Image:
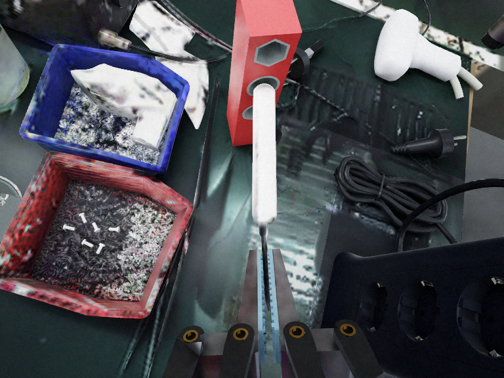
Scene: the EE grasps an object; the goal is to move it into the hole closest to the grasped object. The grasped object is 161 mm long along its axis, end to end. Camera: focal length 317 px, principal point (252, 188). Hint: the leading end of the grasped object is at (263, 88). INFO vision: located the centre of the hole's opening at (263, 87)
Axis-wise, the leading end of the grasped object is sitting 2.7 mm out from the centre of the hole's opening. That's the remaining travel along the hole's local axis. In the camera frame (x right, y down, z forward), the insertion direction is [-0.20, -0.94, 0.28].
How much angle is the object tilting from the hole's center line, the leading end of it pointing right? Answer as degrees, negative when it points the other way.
+11

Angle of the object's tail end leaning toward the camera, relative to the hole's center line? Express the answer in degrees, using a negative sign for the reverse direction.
+6

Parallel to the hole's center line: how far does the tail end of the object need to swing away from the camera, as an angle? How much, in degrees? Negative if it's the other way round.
+6
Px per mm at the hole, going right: 1.3
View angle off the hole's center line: 57°
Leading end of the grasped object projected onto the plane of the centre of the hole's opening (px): (263, 85)
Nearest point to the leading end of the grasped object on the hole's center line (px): (263, 89)
